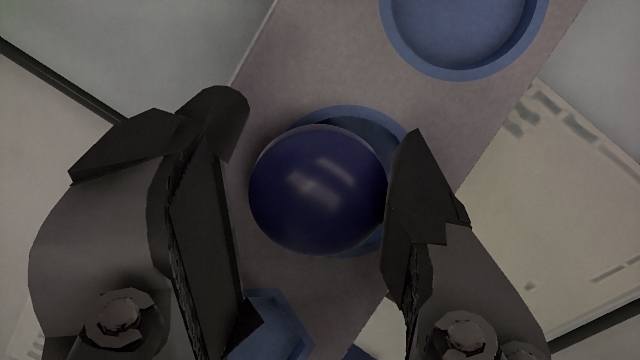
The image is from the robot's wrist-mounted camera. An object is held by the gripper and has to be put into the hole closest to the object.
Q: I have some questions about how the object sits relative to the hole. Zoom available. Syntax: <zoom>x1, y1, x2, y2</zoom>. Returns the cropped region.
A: <zoom>110, 10, 460, 360</zoom>
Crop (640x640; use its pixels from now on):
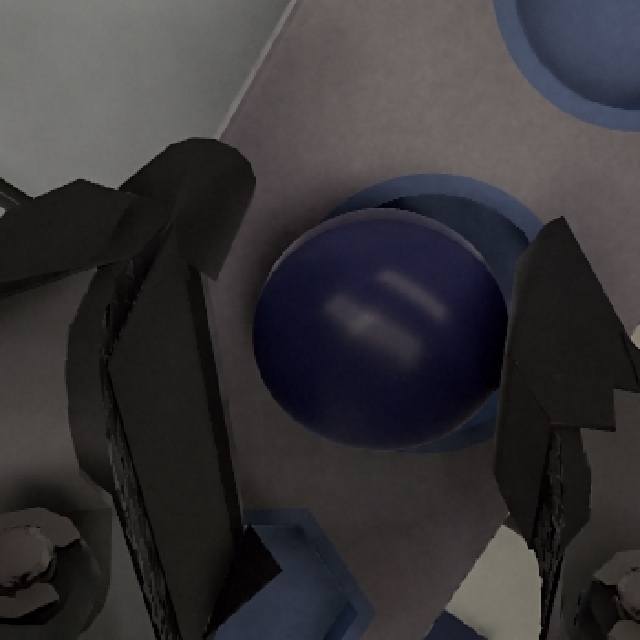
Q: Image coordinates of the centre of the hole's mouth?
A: (429, 319)
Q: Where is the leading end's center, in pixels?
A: (381, 318)
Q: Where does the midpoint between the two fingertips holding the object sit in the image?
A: (380, 276)
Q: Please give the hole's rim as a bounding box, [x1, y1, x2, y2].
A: [302, 194, 553, 435]
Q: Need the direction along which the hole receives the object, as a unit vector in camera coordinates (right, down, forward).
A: [-0.07, -0.30, 0.95]
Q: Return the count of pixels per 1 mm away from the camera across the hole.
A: 7.4
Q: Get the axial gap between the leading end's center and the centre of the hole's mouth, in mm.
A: 6.1 mm
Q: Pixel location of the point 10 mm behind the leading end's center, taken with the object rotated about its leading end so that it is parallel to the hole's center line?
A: (386, 344)
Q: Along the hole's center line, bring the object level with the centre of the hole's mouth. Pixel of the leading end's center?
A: (378, 303)
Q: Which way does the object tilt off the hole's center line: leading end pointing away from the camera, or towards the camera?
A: Towards
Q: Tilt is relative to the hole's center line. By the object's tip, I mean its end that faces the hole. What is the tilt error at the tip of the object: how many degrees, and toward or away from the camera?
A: 6.5° toward the camera
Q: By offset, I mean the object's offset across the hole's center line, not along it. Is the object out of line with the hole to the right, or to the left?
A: left
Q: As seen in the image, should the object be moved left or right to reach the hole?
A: Right
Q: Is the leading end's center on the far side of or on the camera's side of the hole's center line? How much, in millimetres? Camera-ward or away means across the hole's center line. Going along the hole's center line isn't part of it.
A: Camera's side, 3.8 mm
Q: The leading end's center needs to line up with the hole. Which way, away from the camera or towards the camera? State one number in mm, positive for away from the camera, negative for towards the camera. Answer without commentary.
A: 3.8
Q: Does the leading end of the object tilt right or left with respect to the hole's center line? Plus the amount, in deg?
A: Right, 5.4°
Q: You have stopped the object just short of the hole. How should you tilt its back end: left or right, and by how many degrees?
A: Right, 5.4°
